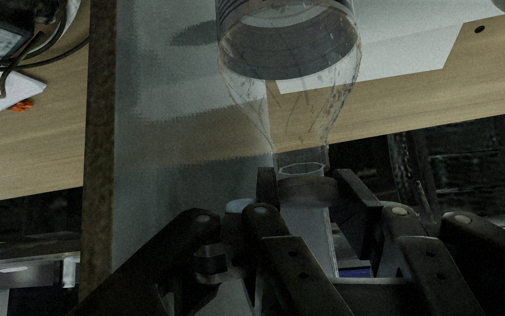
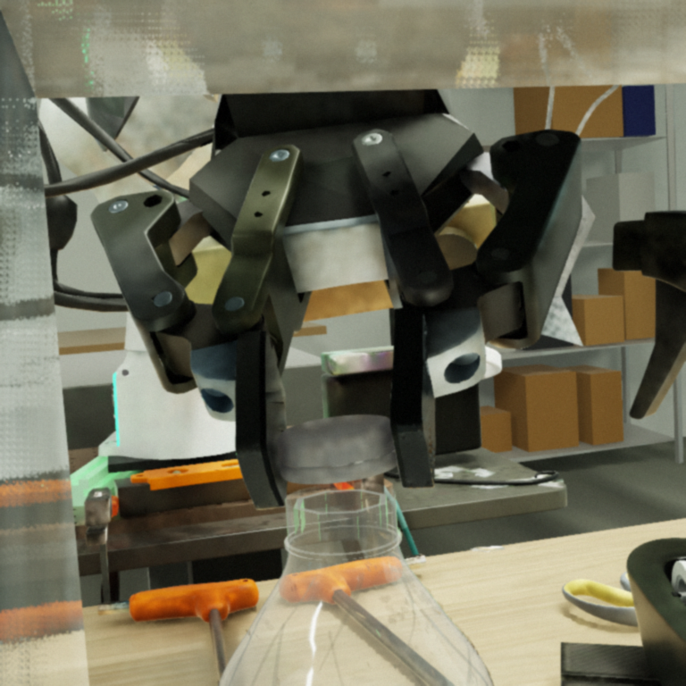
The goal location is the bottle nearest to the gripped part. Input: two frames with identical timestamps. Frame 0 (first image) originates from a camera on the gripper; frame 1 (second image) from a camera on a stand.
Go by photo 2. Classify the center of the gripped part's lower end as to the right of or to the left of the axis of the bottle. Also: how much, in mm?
right, 0.6 mm
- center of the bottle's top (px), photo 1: [301, 169]
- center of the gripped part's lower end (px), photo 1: [305, 182]
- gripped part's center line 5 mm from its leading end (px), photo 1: [305, 194]
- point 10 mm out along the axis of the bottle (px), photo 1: [304, 191]
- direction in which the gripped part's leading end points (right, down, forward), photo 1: [-0.02, -0.96, 0.27]
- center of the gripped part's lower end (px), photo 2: [341, 468]
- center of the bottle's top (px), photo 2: [340, 501]
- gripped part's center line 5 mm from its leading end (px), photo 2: [338, 446]
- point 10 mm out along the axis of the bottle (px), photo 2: [337, 455]
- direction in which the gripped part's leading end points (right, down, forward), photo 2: [0.13, 0.99, 0.10]
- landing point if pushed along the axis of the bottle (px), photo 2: [342, 498]
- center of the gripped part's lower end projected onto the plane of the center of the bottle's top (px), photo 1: [303, 167]
